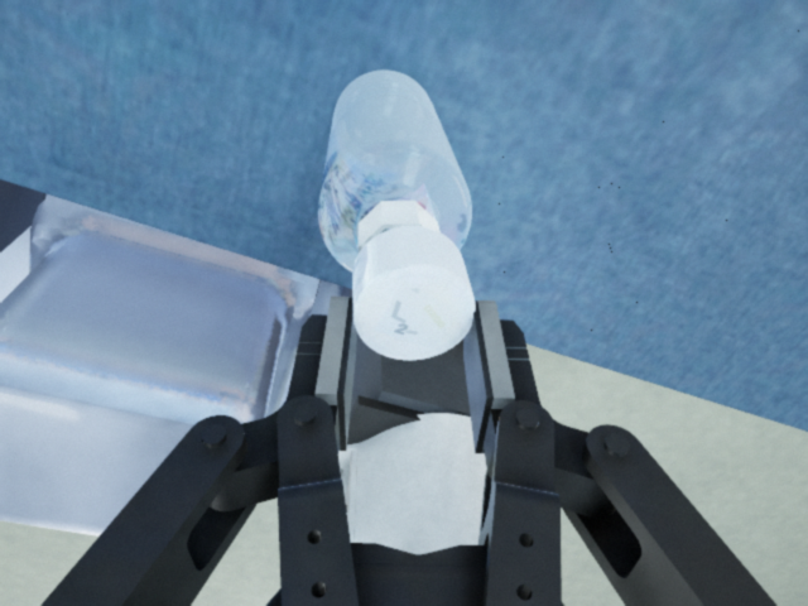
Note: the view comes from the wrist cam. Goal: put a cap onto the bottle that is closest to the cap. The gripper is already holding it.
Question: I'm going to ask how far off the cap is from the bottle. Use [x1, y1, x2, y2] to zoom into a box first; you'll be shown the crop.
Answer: [320, 200, 480, 360]
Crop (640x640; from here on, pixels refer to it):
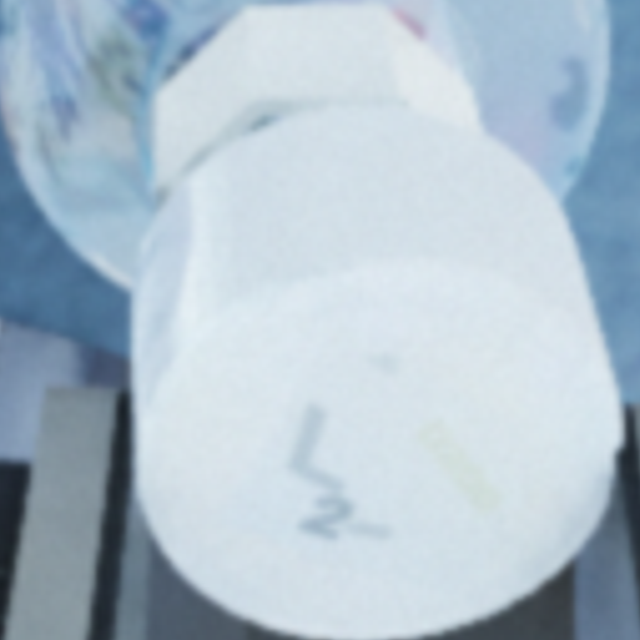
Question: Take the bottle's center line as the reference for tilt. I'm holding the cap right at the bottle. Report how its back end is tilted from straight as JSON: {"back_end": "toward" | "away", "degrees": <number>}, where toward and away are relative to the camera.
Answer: {"back_end": "away", "degrees": 5}
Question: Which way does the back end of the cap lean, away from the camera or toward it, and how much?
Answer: Away from the camera, 5 degrees.
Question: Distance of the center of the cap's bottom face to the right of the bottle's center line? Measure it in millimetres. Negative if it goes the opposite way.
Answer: 1.6
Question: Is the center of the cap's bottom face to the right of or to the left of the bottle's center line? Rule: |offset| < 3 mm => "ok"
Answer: ok
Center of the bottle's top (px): [328, 253]
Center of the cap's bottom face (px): [354, 289]
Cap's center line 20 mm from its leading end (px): [380, 461]
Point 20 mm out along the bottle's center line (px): [343, 395]
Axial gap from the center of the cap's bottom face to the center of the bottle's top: 5.0 mm
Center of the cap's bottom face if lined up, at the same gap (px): [332, 286]
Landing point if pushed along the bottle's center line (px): [350, 256]
